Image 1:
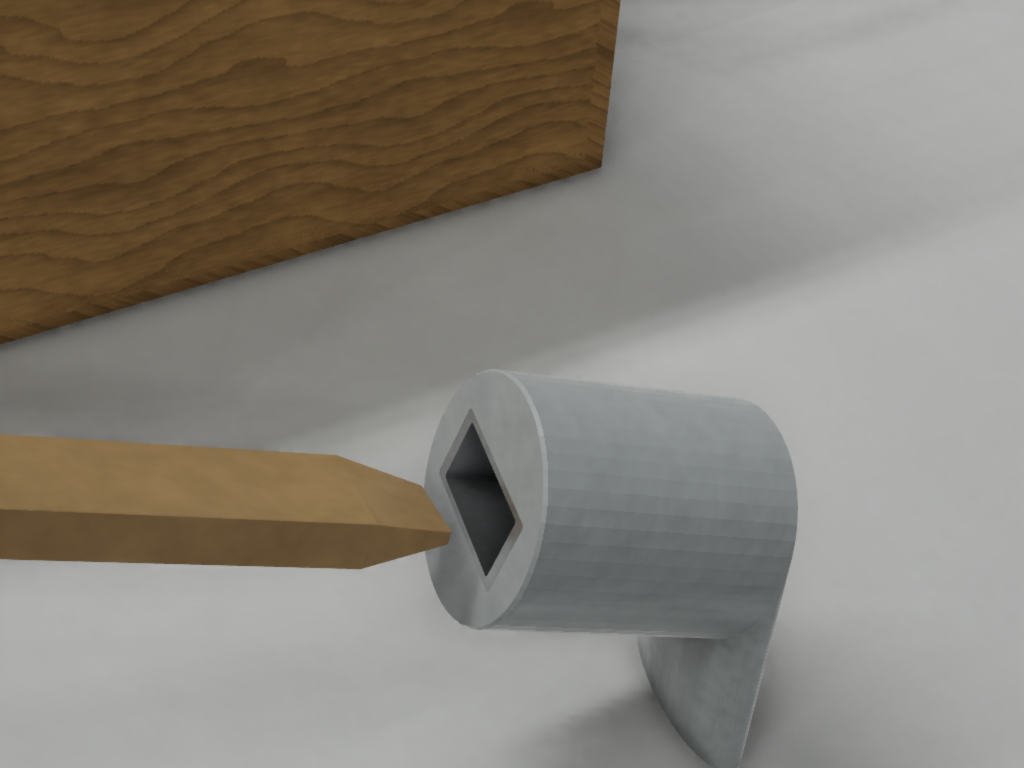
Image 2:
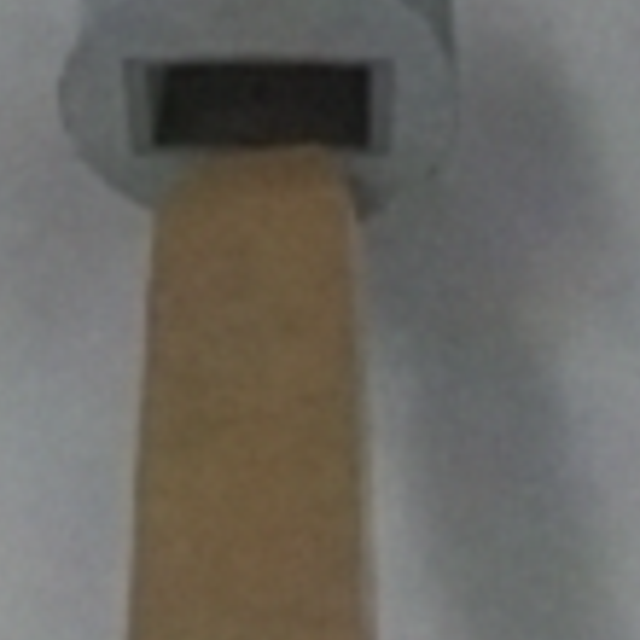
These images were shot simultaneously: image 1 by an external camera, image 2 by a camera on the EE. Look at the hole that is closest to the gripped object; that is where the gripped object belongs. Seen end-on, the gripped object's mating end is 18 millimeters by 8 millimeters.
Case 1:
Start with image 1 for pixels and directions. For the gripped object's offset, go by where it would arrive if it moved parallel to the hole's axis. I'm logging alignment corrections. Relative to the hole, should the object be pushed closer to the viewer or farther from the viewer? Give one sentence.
It should be pushed closer to the viewer.

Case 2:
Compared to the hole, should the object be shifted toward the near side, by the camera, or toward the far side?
Toward the near side, 2.6 mm.

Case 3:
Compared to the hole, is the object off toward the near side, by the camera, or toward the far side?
Toward the far side, 2.6 mm.

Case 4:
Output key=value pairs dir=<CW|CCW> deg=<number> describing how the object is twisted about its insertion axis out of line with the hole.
dir=CCW deg=11

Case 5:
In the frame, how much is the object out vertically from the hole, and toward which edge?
2.9 mm, toward the bottom edge
